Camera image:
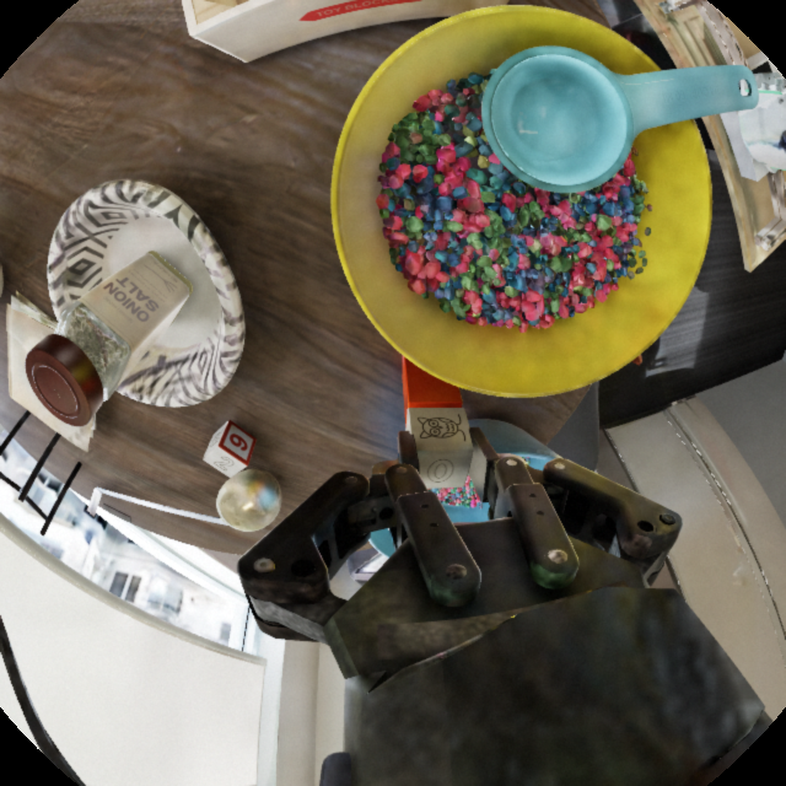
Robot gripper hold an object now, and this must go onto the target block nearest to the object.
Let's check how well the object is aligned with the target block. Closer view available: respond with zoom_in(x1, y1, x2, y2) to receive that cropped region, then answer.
zoom_in(370, 370, 500, 500)
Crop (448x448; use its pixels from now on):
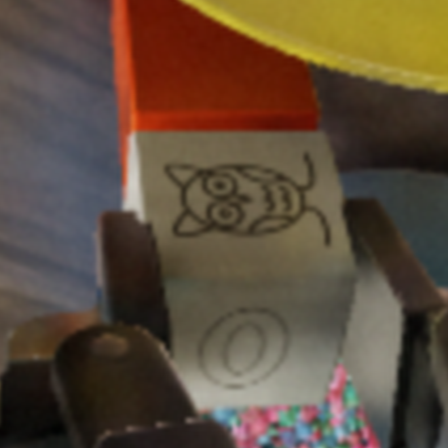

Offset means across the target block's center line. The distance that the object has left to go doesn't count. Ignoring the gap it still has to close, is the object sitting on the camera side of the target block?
No

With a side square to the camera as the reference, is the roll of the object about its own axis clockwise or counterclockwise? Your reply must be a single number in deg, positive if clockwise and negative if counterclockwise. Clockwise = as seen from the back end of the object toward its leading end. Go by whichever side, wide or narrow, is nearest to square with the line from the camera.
13

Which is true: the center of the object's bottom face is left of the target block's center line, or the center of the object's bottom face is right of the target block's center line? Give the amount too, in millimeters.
0.7 mm left
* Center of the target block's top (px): (220, 183)
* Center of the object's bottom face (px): (218, 199)
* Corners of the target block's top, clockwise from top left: (131, 114), (323, 111), (299, 243), (126, 248)
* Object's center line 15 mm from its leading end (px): (230, 271)
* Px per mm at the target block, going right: 6.4
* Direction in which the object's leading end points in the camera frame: [-0.04, -0.63, 0.77]
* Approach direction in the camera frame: [-0.02, -0.63, 0.77]
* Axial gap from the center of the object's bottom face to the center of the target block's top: 1.7 mm
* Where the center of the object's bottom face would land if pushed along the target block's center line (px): (217, 191)
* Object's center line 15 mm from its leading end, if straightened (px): (229, 271)
